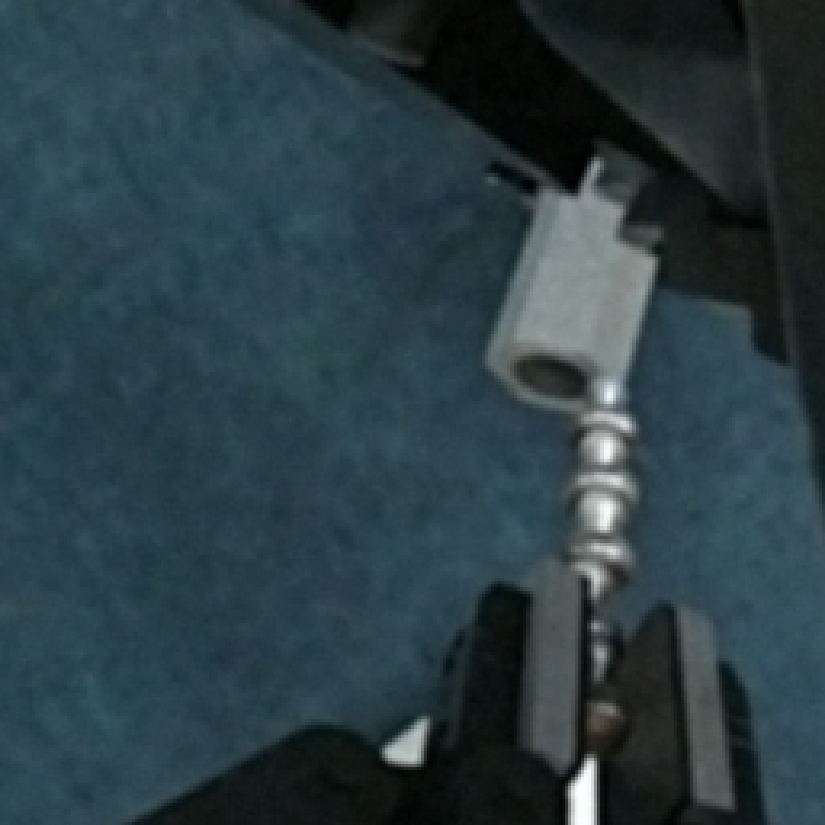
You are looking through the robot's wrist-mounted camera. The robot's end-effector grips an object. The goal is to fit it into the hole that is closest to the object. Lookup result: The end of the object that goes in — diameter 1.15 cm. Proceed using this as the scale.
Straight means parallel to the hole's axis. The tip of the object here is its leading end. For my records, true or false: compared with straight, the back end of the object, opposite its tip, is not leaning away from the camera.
True

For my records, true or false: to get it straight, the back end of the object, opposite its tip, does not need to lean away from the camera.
False

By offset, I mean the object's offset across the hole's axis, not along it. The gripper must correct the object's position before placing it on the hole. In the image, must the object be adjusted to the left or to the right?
To the left

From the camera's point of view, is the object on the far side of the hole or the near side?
The near side

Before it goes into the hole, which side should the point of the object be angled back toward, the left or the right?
It should be angled back toward the right.

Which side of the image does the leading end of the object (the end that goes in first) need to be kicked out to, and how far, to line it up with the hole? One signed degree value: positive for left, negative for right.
-6°
